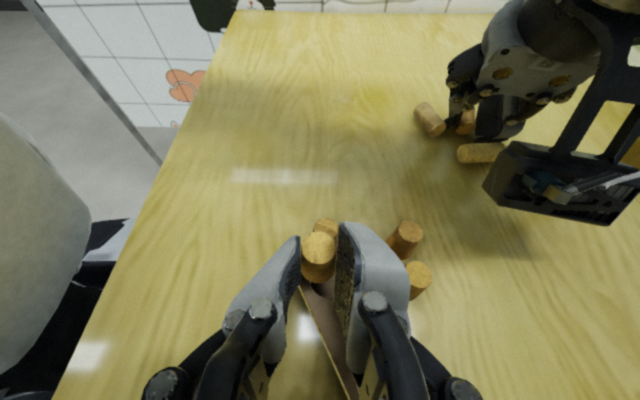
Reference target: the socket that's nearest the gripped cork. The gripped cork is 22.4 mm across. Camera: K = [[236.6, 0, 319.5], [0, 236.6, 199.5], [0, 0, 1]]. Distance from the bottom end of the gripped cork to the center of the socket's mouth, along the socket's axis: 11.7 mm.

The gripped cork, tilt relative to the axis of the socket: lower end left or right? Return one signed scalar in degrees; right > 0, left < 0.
-1
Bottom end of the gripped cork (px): [318, 264]
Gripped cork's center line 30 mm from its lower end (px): [318, 247]
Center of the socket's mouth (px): [328, 278]
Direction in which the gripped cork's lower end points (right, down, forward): [-0.02, 0.53, 0.85]

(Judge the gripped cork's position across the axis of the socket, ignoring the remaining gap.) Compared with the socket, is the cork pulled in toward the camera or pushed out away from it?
Pushed out

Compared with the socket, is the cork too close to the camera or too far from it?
Too far
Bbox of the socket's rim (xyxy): [309, 260, 346, 297]
